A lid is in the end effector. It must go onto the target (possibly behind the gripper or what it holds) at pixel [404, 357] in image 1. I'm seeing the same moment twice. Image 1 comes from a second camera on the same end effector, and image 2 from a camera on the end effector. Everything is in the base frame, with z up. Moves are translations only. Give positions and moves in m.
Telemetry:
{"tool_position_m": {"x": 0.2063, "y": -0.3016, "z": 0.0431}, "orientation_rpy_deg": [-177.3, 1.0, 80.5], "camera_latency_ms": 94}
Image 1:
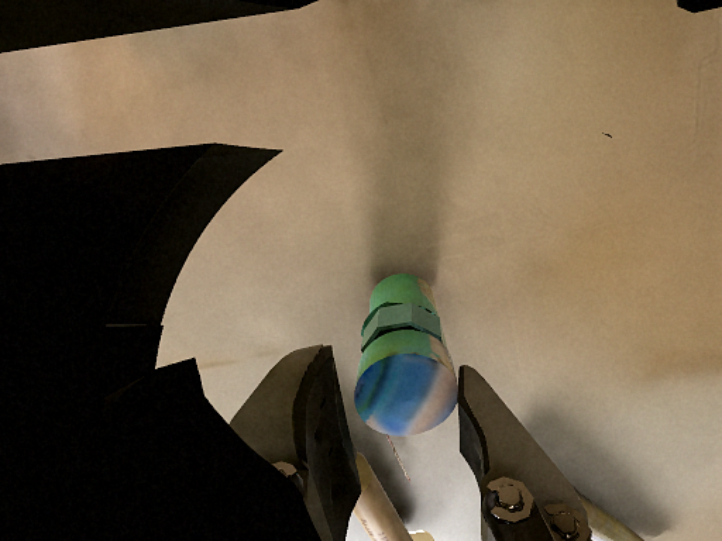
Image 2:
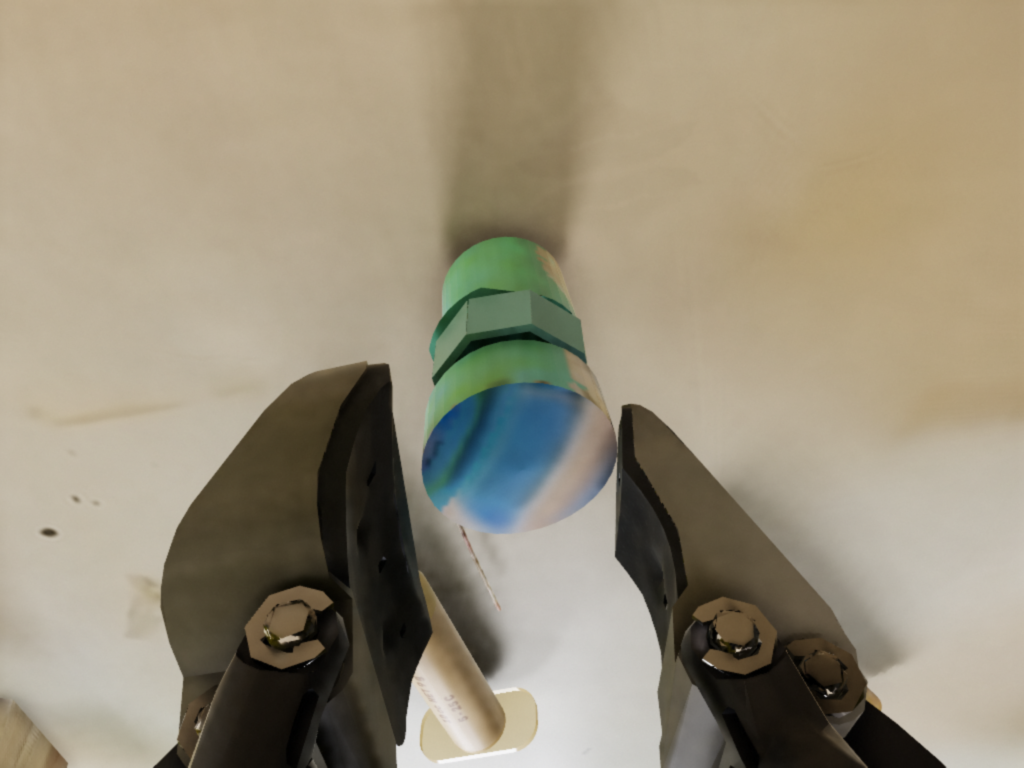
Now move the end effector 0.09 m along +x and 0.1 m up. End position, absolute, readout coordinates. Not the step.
{"x": 0.2963, "y": -0.3016, "z": 0.1431}
